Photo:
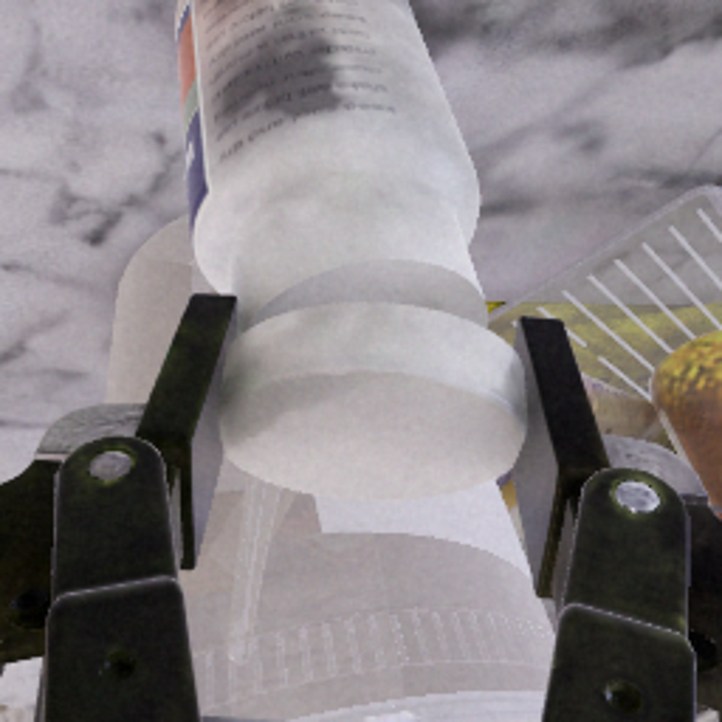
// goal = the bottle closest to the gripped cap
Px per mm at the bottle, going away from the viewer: 3.6
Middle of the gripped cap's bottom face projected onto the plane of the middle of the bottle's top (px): (364, 342)
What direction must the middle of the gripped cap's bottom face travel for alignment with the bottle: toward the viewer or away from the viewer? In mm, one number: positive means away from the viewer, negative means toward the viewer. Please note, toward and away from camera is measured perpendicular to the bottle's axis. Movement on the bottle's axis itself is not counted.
+0.6
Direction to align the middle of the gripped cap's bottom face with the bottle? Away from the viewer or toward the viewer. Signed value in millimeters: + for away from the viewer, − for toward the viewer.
+0.6
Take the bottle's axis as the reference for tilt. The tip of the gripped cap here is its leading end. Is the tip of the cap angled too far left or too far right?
Too far right
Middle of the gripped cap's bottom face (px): (372, 380)
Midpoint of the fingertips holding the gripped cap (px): (374, 350)
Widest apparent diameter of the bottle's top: 254 px
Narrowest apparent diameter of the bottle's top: 145 px
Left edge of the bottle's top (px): (238, 372)
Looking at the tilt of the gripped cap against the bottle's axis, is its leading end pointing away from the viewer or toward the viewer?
Toward
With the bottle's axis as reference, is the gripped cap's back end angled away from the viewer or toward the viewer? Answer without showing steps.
Away
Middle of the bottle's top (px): (364, 344)
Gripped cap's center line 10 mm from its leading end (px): (370, 442)
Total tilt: 14.0°
